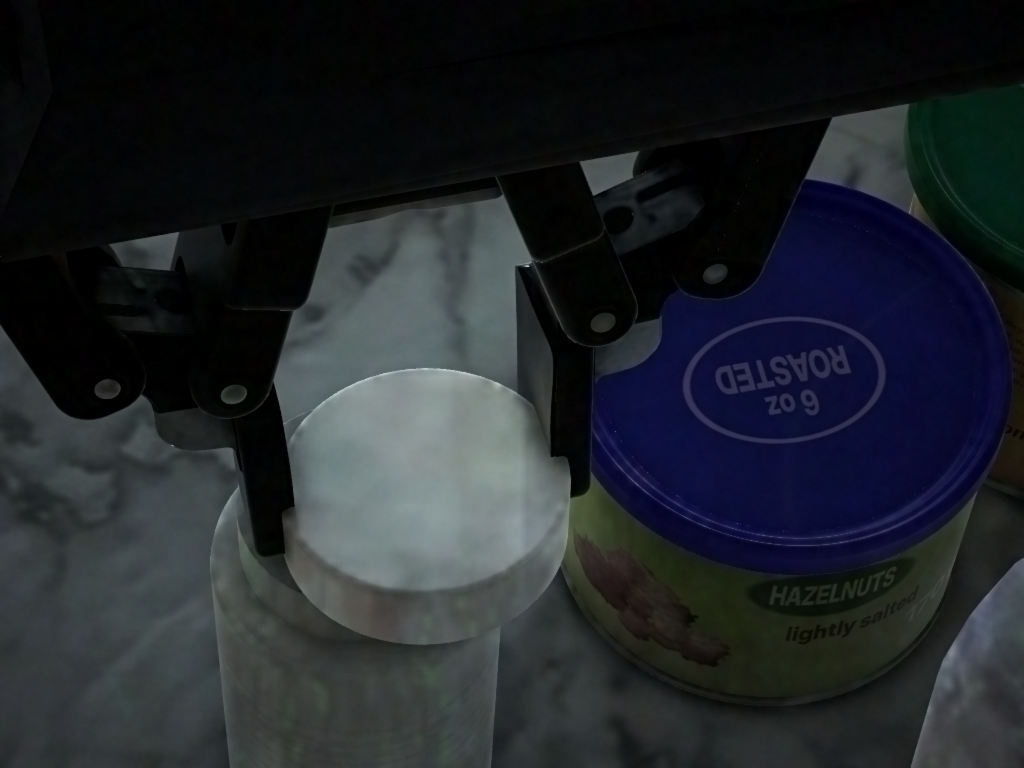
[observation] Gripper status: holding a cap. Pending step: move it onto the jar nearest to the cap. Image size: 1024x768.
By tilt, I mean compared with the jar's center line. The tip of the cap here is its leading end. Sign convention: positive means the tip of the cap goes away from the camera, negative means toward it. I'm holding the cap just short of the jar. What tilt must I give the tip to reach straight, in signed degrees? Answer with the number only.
3.7

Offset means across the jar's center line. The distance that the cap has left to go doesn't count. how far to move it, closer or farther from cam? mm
farther, 10 mm

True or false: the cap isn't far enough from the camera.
True

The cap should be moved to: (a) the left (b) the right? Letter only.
a

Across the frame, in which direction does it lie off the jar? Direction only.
right
